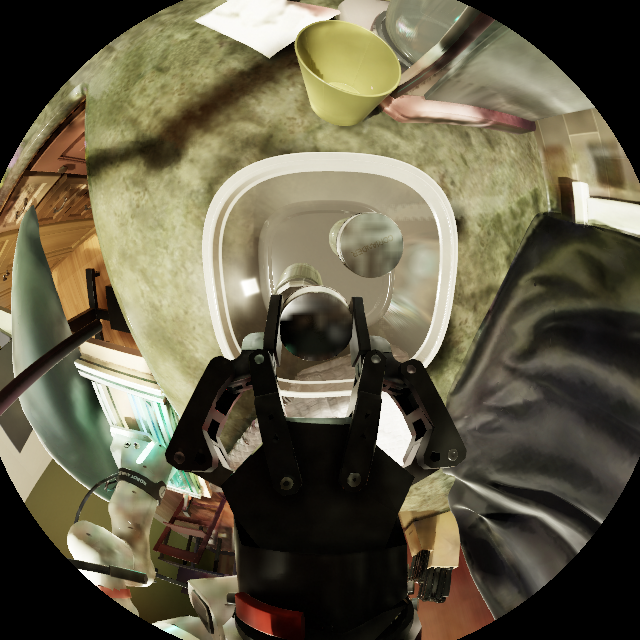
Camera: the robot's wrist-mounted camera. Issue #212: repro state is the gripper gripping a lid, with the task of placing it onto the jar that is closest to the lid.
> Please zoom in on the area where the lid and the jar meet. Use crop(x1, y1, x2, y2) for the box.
crop(250, 240, 400, 390)
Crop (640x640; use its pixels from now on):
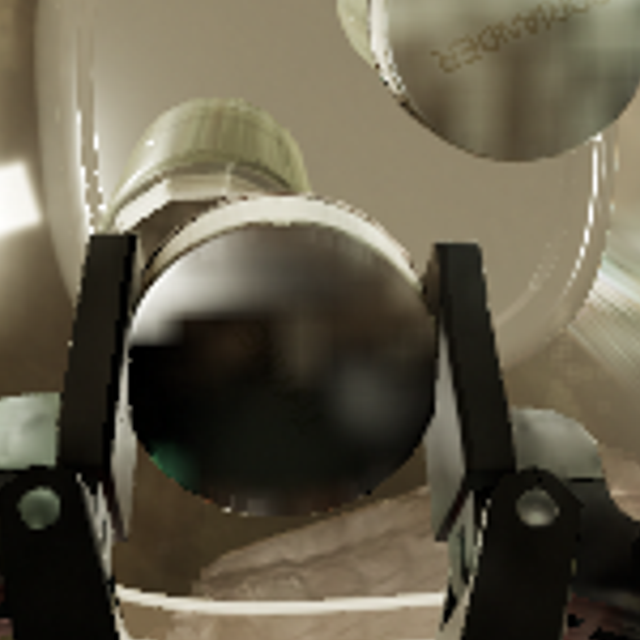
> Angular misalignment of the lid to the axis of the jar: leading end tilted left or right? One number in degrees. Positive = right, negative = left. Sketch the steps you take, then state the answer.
Leading end at (279, 341)
10 mm back along its center line: (280, 367)
If it were straight, that would be at (282, 368)
The difference has a component of 1.4 px left
At about 7.34 px/mm, that's 1.4 / 7.34 = 0.2 mm
Its rear end leans asin(0.2 / 10) = 1° that way, so its leading end points right
So: 1
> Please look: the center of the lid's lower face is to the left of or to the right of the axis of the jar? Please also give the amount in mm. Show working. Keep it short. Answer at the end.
Leading end at (279, 341), jar at (205, 301)
Gap along the axis ≈ 16.7 mm
Pushed straight on, it lands at (275, 301)
Its miss has a component of 70.0 px right
Scale that way ≈ 6.24 px/mm
Offset = 70.0 / 6.24 = 11.2 mm
So: 11.2 mm right
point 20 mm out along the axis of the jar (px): (201, 350)
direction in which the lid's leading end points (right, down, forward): [-0.04, -0.35, 0.93]
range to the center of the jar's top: 16.4 cm
